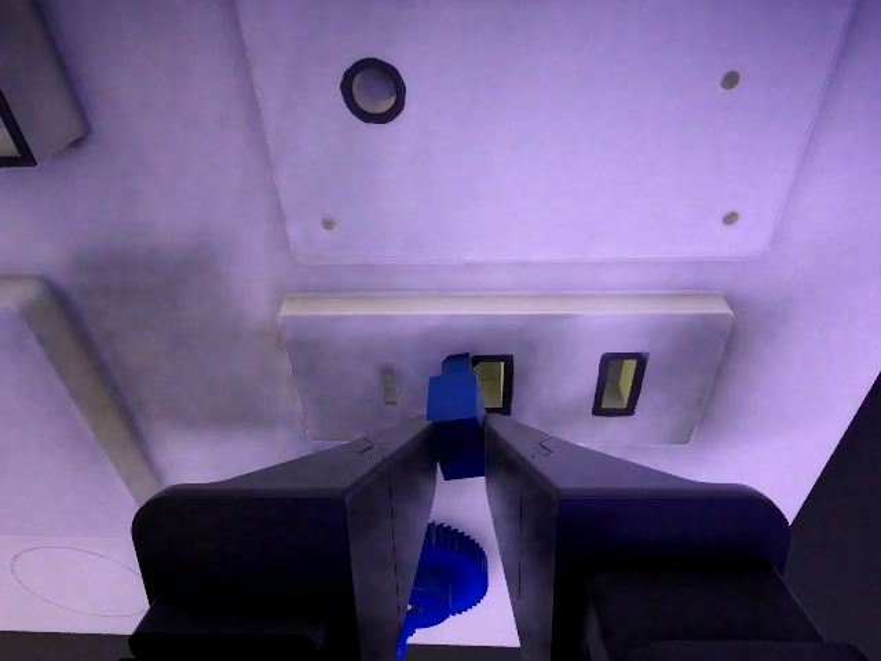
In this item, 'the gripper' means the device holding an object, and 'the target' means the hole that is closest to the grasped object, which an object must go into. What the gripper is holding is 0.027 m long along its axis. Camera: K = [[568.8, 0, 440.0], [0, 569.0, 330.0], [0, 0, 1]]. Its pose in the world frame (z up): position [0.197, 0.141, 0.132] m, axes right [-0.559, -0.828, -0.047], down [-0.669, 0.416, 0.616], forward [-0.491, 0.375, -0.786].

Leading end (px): (460, 377)
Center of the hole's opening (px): (485, 386)
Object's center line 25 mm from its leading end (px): (460, 445)
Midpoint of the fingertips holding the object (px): (466, 427)
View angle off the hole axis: 44°
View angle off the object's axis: 41°
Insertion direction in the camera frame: [0.05, -0.62, 0.79]
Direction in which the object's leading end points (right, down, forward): [0.03, -0.59, 0.80]
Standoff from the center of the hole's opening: 1.0 mm
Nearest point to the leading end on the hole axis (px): (485, 389)
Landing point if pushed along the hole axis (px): (460, 374)
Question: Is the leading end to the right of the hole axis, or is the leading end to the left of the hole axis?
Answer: Left
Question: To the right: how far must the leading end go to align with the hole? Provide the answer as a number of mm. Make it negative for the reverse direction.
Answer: 6.9
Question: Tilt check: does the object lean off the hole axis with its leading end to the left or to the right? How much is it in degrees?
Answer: Left, 1°
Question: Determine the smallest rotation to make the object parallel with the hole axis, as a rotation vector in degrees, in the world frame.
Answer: [-2, -1, 0]
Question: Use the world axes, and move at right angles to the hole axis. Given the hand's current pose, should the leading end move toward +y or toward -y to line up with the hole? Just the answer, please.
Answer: -y
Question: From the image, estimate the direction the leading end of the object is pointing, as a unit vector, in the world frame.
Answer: [-0.02, 0.03, -1.00]
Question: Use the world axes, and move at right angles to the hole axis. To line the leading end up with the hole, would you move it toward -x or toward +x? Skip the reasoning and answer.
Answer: -x
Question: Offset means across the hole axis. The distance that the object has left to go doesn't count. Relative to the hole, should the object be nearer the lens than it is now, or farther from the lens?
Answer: Farther
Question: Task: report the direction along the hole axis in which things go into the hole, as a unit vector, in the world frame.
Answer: [0.00, 0.00, -1.00]
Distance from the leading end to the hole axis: 8.3 mm
